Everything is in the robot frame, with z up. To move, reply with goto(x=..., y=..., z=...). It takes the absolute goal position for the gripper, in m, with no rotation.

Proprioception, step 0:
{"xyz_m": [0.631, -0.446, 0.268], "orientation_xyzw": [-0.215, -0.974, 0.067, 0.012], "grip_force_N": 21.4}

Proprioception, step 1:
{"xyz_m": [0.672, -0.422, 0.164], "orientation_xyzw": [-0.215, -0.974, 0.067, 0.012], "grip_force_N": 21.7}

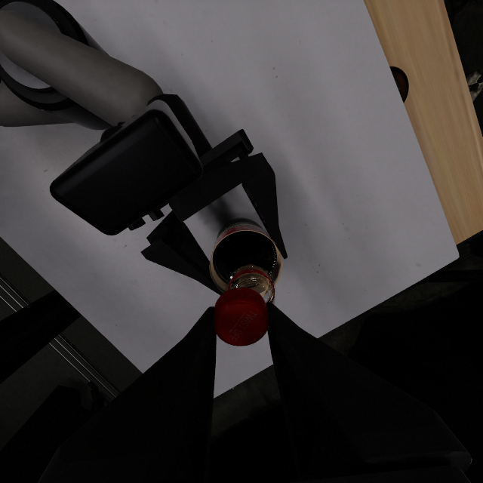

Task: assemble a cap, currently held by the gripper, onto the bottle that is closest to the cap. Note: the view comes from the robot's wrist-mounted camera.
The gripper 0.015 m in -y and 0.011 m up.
goto(x=0.672, y=-0.437, z=0.175)

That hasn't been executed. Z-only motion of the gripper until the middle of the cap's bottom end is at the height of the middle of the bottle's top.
goto(x=0.672, y=-0.422, z=0.163)
